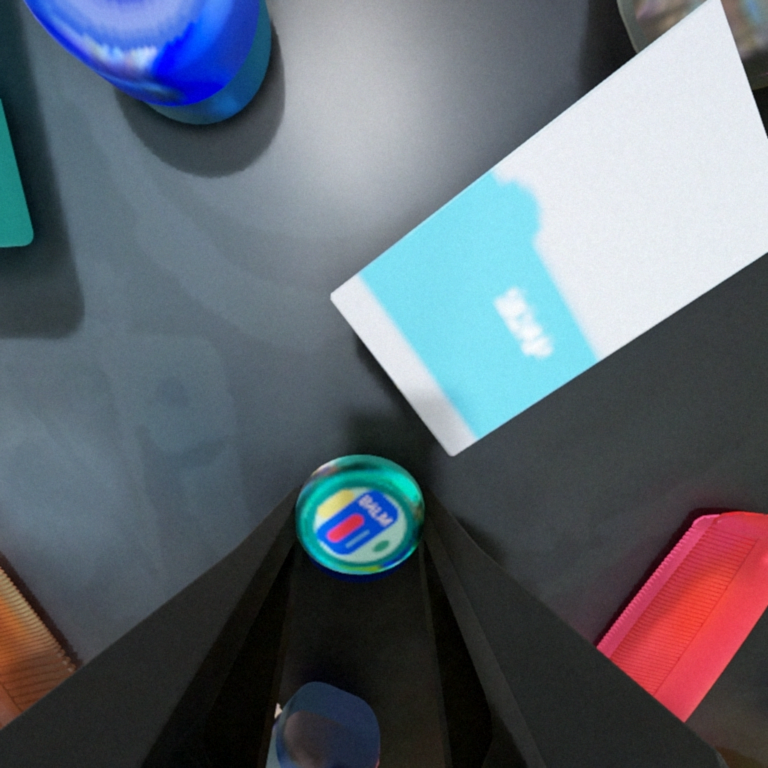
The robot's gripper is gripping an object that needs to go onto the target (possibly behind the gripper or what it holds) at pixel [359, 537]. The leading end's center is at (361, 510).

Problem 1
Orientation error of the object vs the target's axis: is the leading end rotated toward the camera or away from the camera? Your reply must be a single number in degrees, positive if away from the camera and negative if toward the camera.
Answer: -2
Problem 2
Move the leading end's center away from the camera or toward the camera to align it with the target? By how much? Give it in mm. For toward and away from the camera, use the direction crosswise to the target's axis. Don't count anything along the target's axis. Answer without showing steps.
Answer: away, 12.6 mm
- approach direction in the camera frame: [-0.03, -0.29, 0.96]
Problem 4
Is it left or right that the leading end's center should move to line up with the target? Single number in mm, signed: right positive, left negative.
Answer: -0.1
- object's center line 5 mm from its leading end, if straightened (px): (360, 521)
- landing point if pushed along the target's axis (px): (361, 502)
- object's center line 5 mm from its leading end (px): (360, 522)
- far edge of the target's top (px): (356, 583)
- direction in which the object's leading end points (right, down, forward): [-0.04, -0.33, 0.94]
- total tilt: 2°
